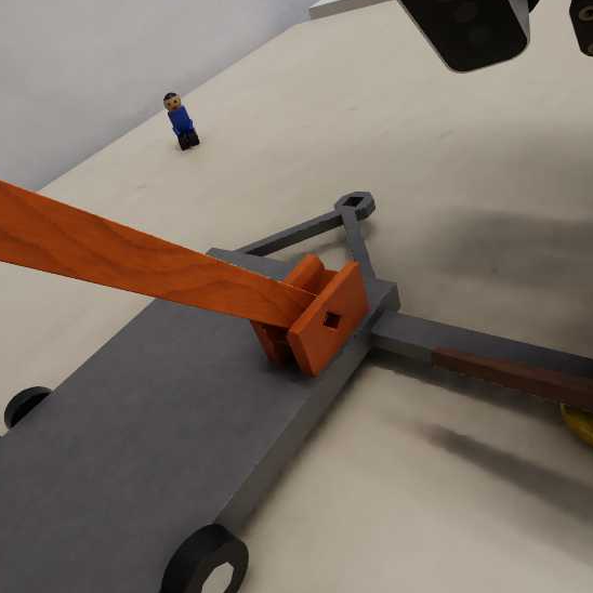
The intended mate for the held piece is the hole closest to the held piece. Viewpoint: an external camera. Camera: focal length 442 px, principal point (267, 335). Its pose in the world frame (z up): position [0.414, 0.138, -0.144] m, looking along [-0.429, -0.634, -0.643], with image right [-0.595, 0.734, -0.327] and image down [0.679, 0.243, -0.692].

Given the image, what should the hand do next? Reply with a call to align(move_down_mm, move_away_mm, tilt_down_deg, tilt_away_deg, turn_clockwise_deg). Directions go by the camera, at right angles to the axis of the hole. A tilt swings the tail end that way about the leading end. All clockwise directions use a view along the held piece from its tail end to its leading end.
align(-1.6, -0.6, 2, 7, 23)

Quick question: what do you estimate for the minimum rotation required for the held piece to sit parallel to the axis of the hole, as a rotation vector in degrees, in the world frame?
[-6, 0, 3]

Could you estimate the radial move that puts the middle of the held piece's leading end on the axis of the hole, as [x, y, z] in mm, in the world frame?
[-0.9, 0.0, 1.4]

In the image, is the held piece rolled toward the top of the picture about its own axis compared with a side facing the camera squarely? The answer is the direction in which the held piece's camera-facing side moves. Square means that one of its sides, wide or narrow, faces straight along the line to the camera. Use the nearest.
No

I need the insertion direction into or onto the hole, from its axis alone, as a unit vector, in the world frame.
[0.00, -1.00, 0.02]

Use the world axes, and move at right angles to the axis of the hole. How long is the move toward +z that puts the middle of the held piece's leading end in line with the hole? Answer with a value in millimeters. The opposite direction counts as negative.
+1.4
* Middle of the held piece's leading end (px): (434, 355)
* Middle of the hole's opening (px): (333, 320)
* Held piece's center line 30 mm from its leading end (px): (567, 388)
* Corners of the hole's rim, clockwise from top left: (328, 310), (342, 315), (338, 330), (323, 326)
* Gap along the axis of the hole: 32.0 mm
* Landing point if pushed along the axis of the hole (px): (332, 325)
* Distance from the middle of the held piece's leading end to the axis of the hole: 1.7 mm
